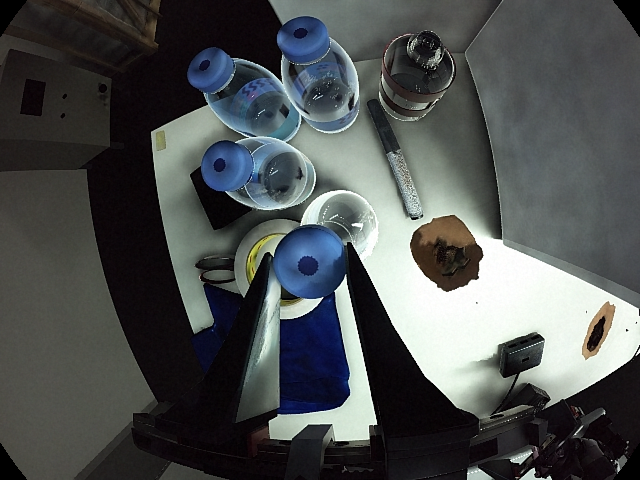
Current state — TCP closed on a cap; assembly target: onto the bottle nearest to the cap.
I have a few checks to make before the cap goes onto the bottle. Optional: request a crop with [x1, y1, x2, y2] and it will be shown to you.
[250, 160, 400, 310]
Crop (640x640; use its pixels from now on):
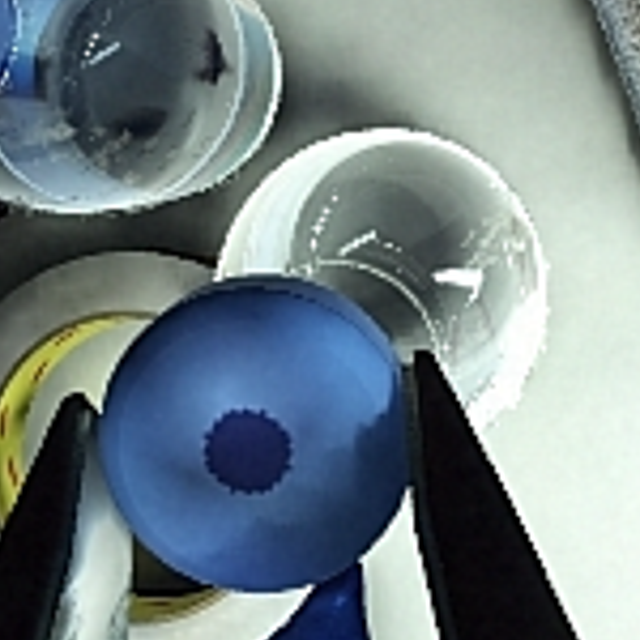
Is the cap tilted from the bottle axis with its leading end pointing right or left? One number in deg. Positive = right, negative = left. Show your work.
Leading end at [266, 418]
10 mm back along its center line: [253, 445]
If it were straight, that would be at [247, 442]
The difference has a component of 6.3 px right
At about 9.91 px/mm, that's 6.3 / 9.91 = 0.6 mm
Its back end leans asin(0.6 / 10) = 3° that way, so its leading end points left
So: -3
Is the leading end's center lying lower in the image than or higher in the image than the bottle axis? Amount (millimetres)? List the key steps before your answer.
Leading end at [266, 418], bottle at [344, 351]
Gap along the axis ≈ 38.5 mm
Pushed straight on, it lands at [317, 353]
Its miss has a component of 2.9 px down in the image
Scale that way ≈ 6.99 px/mm
Offset = 2.9 / 6.99 = 0.4 mm
So: lower, 0.4 mm
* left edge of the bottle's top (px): [230, 348]
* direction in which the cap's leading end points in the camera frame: [0.10, -0.20, 0.97]
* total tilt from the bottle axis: 4°
